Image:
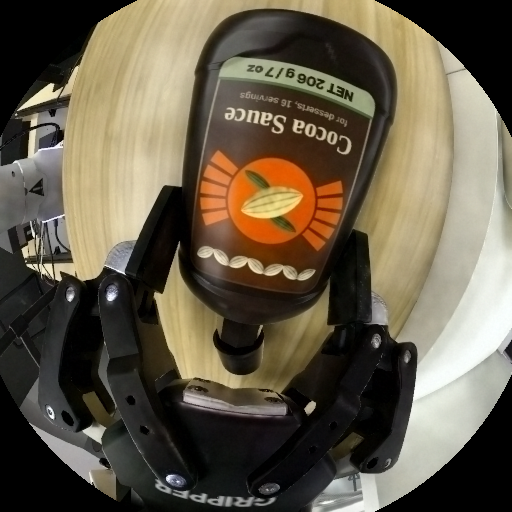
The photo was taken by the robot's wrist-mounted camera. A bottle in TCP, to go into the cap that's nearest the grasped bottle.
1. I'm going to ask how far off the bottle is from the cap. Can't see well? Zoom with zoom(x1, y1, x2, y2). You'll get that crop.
zoom(120, 170, 360, 410)
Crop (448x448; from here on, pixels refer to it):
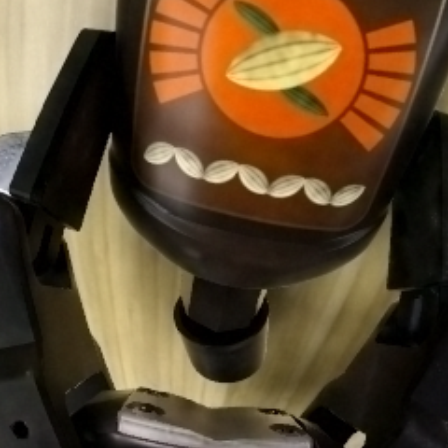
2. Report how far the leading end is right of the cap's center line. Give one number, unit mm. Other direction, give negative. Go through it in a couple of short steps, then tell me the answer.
Leading end at (220, 299), cap at (220, 308)
Gap along the axis ≈ 4.3 mm
Pushed straight in, it lands at (221, 308)
Its miss has a component of 1.1 px right
Scale that way ≈ 3.07 px/mm
Offset = 1.1 / 3.07 = 0.4 mm
Answer: 0.4
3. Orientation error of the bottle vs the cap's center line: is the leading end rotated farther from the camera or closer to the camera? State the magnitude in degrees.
farther, 5 deg
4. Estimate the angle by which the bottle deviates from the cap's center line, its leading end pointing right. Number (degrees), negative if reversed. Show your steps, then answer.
Leading end at (220, 299)
50 mm back along its center line: (254, 164)
If it were straight, that would be at (202, 156)
The difference has a component of 49.8 px right
At about 4.17 px/mm, that's 49.8 / 4.17 = 11.9 mm
Its back end leans asin(11.9 / 50) = 14° that way, so its leading end points left
Answer: -14
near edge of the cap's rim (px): (225, 341)
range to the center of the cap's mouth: 12.1 cm
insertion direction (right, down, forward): [0.04, 0.90, 0.43]
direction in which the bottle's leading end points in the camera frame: [-0.21, 0.86, 0.46]
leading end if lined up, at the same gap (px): (219, 299)
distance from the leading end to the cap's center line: 0.4 mm
